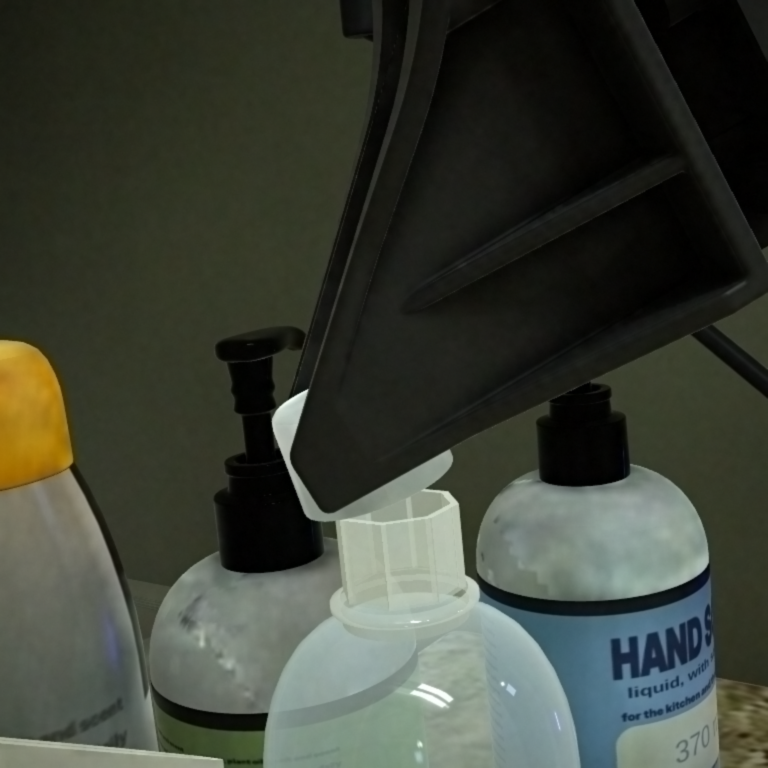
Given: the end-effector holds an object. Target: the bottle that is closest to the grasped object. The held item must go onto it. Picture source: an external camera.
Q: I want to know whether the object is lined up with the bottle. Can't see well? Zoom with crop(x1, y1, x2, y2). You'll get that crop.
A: crop(220, 370, 500, 650)
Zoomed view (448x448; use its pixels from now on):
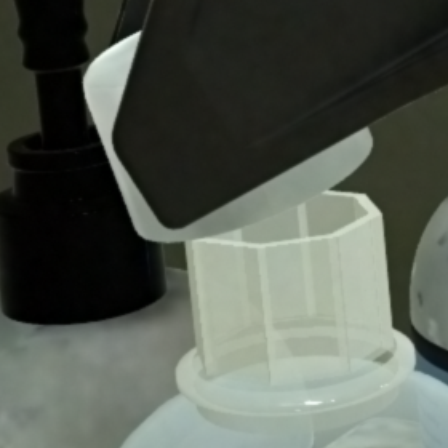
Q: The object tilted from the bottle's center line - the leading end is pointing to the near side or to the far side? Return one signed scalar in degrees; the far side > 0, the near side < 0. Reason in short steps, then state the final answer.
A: If it were straight, the object would be seen about 75° from end-on
It's seen about 74° from end-on
Its upper end leans 75 - 74 = 1° to the near side, so its leading end points to the far side
So: 1
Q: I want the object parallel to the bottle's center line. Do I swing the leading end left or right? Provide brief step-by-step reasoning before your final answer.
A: Leading end at (254, 184)
10 mm back along its center line: (223, 105)
If it were straight, that would be at (245, 99)
The difference has a component of 22.5 px left
At about 8.83 px/mm, that's 22.5 / 8.83 = 2.5 mm
Its upper end leans asin(2.5 / 10) = 14° that way, so its leading end points right
So: left
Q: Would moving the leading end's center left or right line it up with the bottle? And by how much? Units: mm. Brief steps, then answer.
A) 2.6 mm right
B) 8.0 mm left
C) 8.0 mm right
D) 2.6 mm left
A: Leading end at (254, 184), bottle at (280, 216)
Gap along the axis ≈ 4.3 mm
Pushed straight on, it lands at (258, 220)
Its miss has a component of 22.7 px left
Scale that way ≈ 8.7 px/mm
Offset = 22.7 / 8.7 = 2.6 mm
So: A
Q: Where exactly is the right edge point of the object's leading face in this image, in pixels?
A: (373, 141)
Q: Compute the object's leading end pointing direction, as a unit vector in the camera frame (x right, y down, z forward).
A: [0.35, 0.92, 0.20]
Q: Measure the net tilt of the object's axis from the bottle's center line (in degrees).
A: 15
